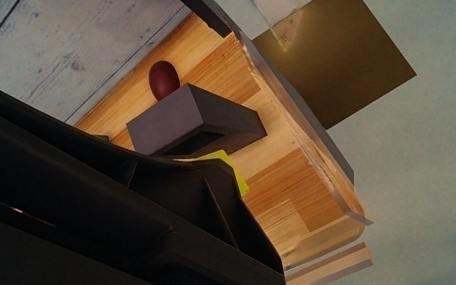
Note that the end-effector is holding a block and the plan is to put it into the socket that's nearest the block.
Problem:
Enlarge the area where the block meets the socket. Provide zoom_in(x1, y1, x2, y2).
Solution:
zoom_in(100, 80, 270, 250)
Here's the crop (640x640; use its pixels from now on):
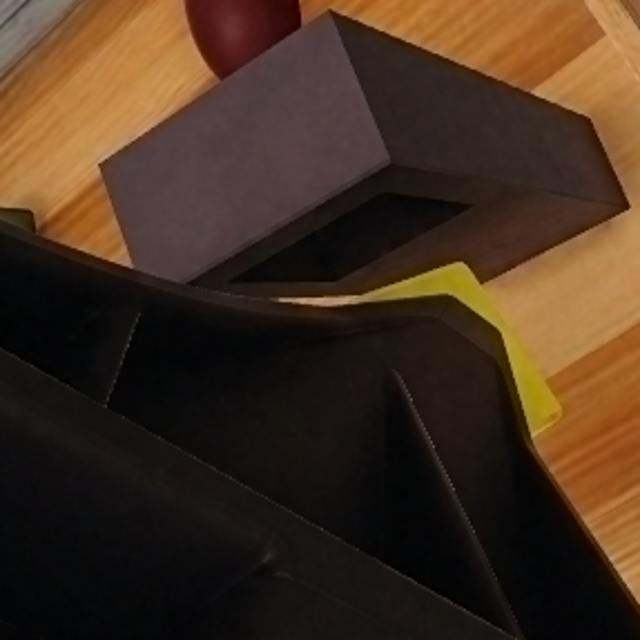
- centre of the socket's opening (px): (356, 242)
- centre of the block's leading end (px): (355, 323)
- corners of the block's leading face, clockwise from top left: (240, 392), (347, 290), (465, 257), (362, 349)
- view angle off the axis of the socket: 76°
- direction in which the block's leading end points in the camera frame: [-0.54, -0.81, 0.23]
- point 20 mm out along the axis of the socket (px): (402, 357)
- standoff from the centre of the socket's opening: 12.2 mm
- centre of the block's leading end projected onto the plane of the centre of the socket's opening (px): (328, 253)
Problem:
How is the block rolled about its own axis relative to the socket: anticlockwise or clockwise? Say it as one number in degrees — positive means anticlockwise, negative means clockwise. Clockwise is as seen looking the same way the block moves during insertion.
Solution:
13
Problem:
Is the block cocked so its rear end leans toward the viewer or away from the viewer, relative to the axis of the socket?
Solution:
toward
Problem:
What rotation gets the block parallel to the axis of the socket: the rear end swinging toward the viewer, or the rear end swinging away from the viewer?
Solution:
away
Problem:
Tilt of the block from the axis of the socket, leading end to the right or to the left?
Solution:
left
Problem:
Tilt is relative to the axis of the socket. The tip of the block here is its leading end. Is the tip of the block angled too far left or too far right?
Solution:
Too far left
